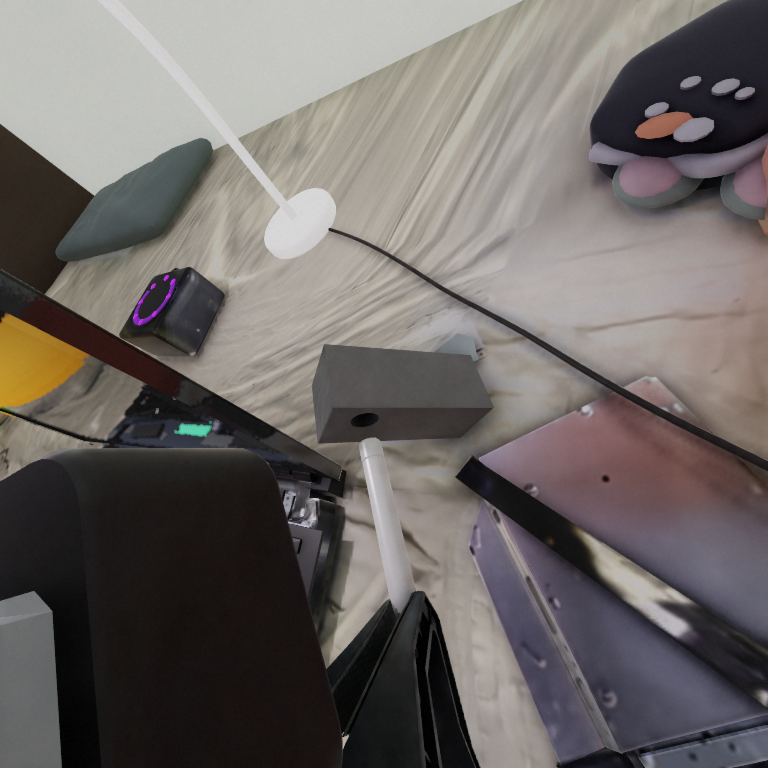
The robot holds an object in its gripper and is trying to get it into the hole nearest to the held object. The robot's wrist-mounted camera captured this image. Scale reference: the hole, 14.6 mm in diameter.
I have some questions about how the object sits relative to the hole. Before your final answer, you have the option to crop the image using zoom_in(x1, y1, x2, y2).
zoom_in(270, 370, 430, 530)
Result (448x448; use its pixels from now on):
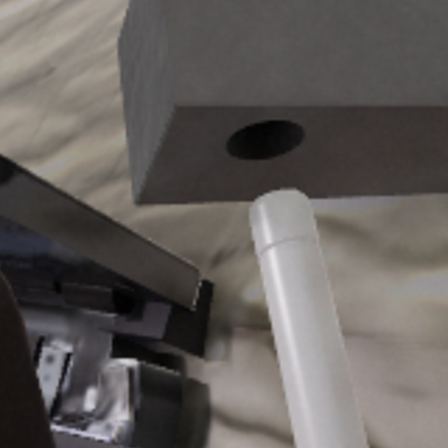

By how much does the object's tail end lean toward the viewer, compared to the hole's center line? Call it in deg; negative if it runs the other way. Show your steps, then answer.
Leading end at (277,199)
30 mm back along its center line: (316,377)
If it were straight, that would be at (312,377)
The difference has a component of 1.0 px away from the viewer
At about 1.62 px/mm, that's 1.0 / 1.62 = 0.6 mm
Its tail end leans asin(0.6 / 30) = 1° that way, so its leading end points toward the viewer
Final answer: -1

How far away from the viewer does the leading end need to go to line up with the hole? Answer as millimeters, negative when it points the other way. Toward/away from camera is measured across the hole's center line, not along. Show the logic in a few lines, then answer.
Leading end at (277,199), hole at (265,140)
Gap along the axis ≈ 14.0 mm
Pushed straight in, it lands at (263,127)
Its miss has a component of 13.1 px toward the viewer
Scale that way ≈ 2.6 px/mm
Offset = 13.1 / 2.6 = 5.0 mm
Final answer: 5.0

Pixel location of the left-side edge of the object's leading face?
(247,206)

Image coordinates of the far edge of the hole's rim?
(269,158)

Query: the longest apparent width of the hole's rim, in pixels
80 px

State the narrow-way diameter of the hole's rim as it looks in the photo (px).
37 px

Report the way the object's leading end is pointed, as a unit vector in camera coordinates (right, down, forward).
[-0.22, -0.82, 0.52]

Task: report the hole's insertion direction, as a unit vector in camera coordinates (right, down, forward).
[-0.20, -0.82, 0.54]
